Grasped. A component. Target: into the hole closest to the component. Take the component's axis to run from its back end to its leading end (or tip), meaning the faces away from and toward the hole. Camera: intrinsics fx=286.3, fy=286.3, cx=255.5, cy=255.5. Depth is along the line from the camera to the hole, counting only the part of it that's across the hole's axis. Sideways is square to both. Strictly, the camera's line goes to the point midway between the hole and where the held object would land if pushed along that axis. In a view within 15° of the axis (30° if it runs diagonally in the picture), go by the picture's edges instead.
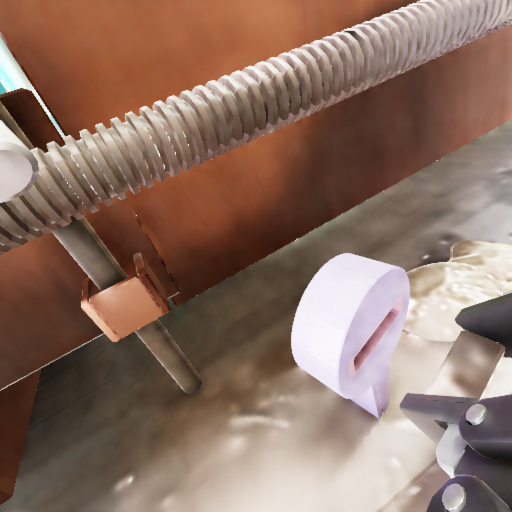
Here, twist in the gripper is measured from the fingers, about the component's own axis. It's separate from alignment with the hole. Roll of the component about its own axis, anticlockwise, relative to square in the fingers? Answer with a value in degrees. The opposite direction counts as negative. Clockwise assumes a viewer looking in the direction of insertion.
1.4
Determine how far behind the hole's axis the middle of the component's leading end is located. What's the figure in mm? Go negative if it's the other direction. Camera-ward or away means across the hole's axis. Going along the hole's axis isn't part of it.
2.9
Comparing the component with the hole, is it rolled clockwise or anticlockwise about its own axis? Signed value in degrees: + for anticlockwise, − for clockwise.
9.4
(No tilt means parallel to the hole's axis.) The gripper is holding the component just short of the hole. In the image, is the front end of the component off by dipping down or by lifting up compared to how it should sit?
up
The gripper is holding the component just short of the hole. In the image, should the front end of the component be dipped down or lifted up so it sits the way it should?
down
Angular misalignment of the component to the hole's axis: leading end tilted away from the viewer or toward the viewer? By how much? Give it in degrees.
0.7 deg away
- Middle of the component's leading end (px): (440, 369)
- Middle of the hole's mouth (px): (378, 334)
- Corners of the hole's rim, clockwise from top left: (399, 298), (399, 312), (355, 373), (353, 359)
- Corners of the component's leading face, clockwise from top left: (462, 326), (461, 337), (417, 414), (416, 406)
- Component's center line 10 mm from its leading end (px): (470, 385)
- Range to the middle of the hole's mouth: 14.3 cm
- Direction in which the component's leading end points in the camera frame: [-0.63, -0.29, 0.72]
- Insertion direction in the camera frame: [-0.66, -0.25, 0.71]
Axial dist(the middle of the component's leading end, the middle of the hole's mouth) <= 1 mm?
No
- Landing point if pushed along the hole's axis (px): (378, 339)
